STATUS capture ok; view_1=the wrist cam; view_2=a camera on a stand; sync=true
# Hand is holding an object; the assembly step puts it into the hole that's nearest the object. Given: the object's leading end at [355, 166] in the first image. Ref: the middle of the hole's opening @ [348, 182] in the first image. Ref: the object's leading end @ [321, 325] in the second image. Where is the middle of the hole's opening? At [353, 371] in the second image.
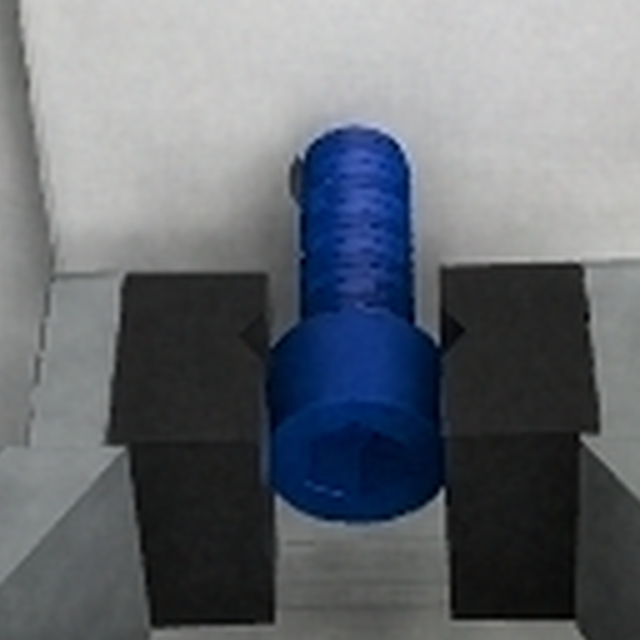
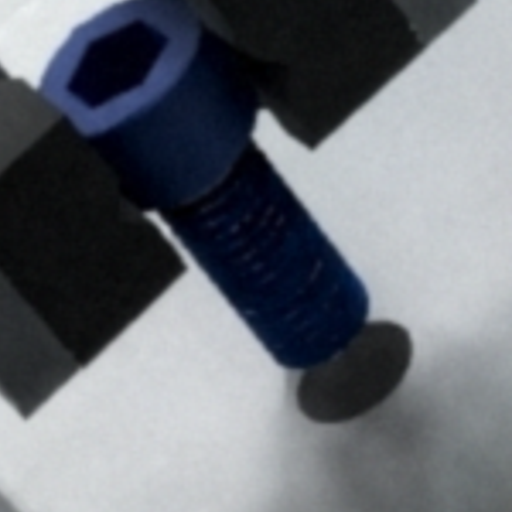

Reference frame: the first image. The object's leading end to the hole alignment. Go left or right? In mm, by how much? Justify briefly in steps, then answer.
Leading end at [355, 166], hole at [348, 182]
Gap along the axis ≈ 2.2 mm
Pushed straight in, it lands at [355, 147]
Its miss has a component of 7.6 px right
Scale that way ≈ 13.23 px/mm
Offset = 7.6 / 13.23 = 0.6 mm
Final answer: Left, 0.6 mm
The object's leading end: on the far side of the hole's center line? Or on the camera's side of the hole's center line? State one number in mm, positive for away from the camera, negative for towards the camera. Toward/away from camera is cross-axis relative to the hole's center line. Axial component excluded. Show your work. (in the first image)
The first image: leading end at [355, 166], hole at [348, 182]
The second image: leading end at [321, 325], hole at [353, 371]
Let g be the gap along the axis, d the offset away from the first image's camera, and s the offset to the right in the first image
s ≈ 0.6 mm
In the first image it looks -1.2 mm out along the axis: 0.63 g + 0.77 d = -1.2
In the second image it looks 3.8 mm out along the axis: 0.8 g - 0.59 d + 0.07 s = 3.8
Solving: g = 2.2 mm, d = -3.4 mm
Final answer: -3.4
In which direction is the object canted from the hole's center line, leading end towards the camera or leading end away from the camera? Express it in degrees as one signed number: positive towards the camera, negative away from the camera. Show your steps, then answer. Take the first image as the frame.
If it were straight, the object would be seen about 39° from end-on
It's seen about 43° from end-on
Its back end leans 43 - 39 = 4° away from the camera, so its leading end points towards the camera
Final answer: 4
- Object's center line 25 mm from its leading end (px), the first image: [357, 426]
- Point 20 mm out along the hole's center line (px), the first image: [350, 367]
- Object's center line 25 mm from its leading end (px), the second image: [141, 94]
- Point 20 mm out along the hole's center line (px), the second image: [203, 179]
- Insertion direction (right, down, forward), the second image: [0.56, 0.63, 0.54]
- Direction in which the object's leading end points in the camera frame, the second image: [0.53, 0.60, 0.60]
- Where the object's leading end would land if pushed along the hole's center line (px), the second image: [337, 346]
